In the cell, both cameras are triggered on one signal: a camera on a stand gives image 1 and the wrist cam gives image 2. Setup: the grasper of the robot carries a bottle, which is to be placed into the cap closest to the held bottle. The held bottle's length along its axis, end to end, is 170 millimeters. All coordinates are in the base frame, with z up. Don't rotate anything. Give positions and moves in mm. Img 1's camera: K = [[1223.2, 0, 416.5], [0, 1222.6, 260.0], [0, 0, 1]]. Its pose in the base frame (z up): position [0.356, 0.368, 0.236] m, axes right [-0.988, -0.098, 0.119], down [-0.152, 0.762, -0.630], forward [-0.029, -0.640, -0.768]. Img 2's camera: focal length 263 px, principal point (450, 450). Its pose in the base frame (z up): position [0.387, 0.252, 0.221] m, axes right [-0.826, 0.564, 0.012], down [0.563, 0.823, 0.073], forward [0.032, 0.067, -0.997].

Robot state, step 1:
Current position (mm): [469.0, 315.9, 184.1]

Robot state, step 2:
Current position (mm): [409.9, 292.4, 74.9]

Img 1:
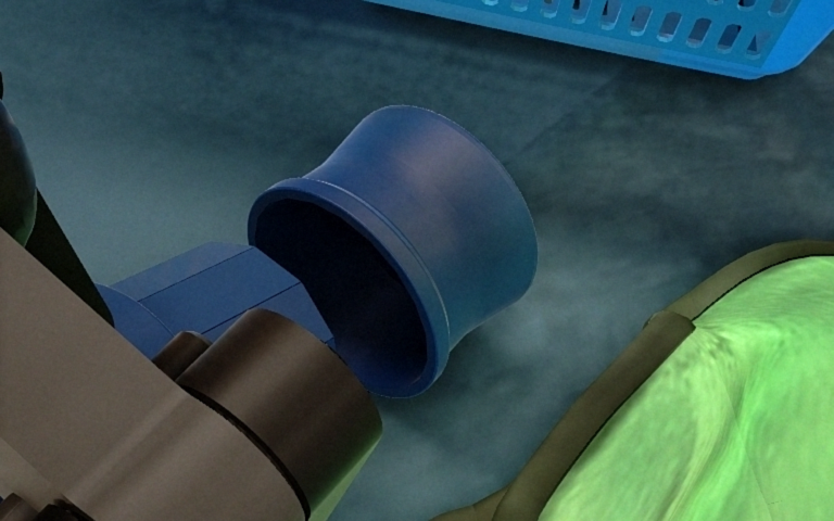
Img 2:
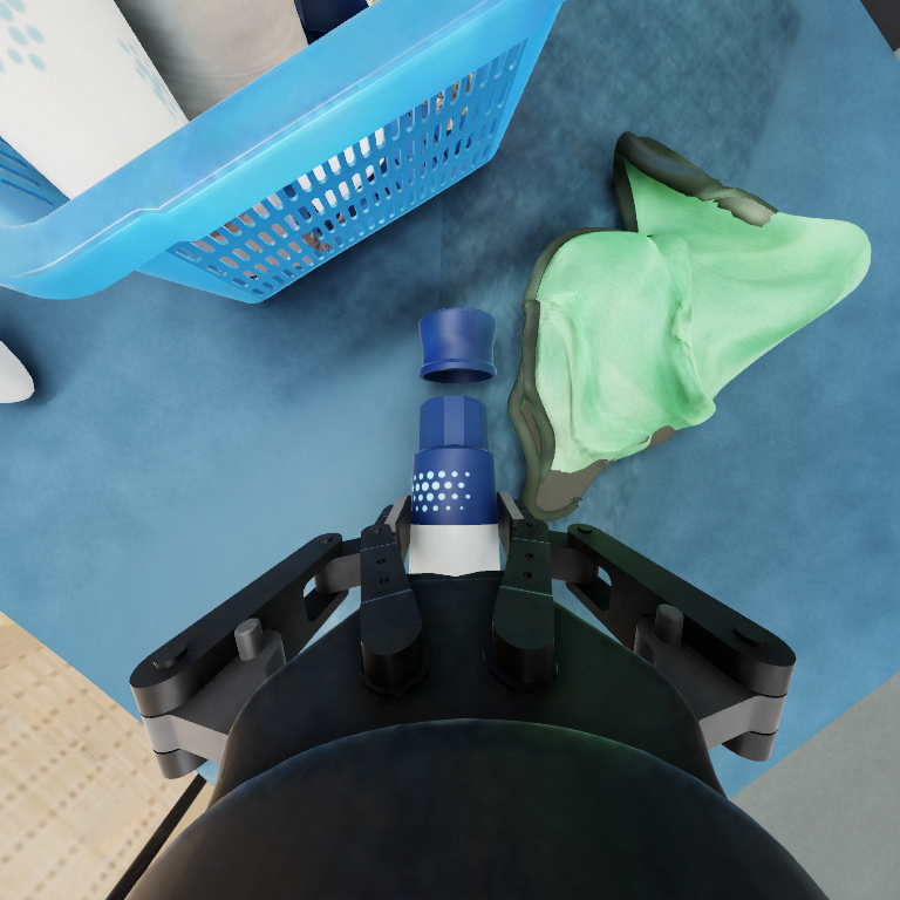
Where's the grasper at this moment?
[409.9, 292.4, 74.9]
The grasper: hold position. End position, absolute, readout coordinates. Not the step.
[409.9, 292.4, 74.9]
